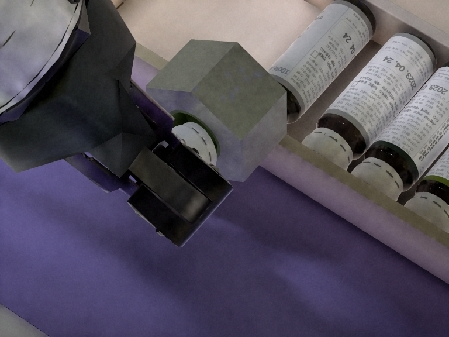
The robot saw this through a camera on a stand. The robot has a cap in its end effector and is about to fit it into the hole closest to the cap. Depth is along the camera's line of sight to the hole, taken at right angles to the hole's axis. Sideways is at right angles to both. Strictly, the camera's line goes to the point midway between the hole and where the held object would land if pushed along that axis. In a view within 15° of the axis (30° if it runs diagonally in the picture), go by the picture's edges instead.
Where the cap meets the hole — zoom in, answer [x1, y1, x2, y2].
[150, 80, 270, 200]
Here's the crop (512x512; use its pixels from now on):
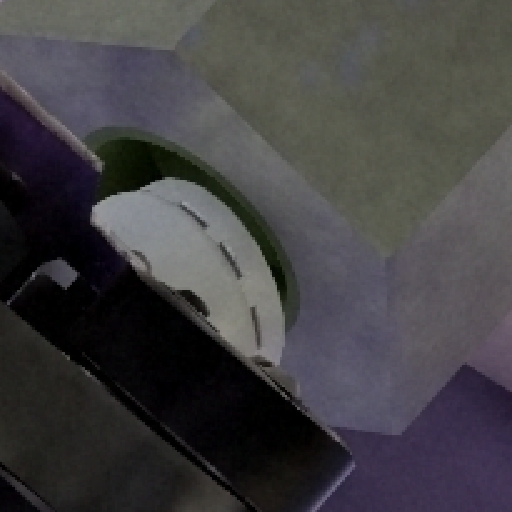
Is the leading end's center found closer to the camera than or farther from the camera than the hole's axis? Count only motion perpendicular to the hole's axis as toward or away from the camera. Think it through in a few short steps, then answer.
Leading end at (209, 281), hole at (187, 234)
Gap along the axis ≈ 3.8 mm
Pushed straight in, it lands at (234, 254)
Its miss has a component of 17.7 px closer to the camera
Scale that way ≈ 5.19 px/mm
Offset = 17.7 / 5.19 = 3.4 mm
So: closer
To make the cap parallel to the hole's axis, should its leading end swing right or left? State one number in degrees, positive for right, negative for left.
-16
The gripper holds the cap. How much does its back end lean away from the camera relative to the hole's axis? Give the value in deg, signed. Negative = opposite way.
-5
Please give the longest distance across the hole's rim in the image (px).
249 px
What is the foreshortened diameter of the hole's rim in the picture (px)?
117 px
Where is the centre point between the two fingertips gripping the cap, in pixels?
(62, 389)
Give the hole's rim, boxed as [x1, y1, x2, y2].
[88, 138, 286, 328]
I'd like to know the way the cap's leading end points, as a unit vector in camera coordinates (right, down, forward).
[0.73, -0.41, 0.54]
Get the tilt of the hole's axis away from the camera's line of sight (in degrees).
62°
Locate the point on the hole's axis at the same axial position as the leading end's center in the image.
(161, 261)
